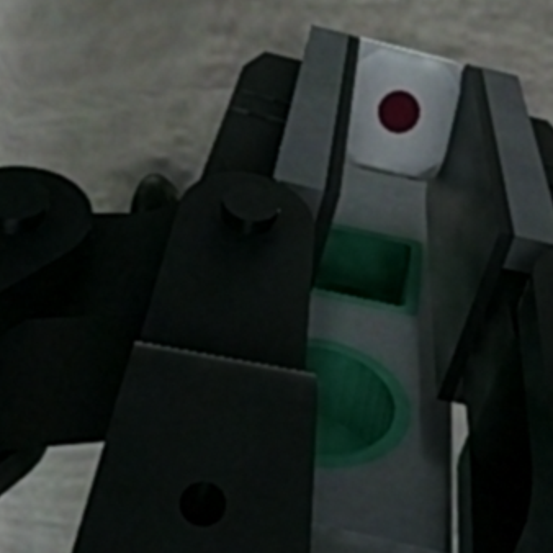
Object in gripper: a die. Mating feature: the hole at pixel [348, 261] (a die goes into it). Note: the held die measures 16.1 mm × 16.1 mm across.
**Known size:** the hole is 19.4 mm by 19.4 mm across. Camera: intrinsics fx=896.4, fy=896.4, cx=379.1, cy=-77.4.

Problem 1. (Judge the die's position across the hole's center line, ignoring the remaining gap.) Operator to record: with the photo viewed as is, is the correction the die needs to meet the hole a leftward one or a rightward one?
Leftward
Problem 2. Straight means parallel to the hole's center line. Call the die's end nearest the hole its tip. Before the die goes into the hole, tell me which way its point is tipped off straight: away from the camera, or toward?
Toward
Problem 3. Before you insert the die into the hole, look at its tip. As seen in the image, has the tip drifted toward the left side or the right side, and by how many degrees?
The left side, 3 degrees
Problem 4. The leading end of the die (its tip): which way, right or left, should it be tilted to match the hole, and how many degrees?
Right, 3°
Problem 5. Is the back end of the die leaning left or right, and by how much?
Right, 3°
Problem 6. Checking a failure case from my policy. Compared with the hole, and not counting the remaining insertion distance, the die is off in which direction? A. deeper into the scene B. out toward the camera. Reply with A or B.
B
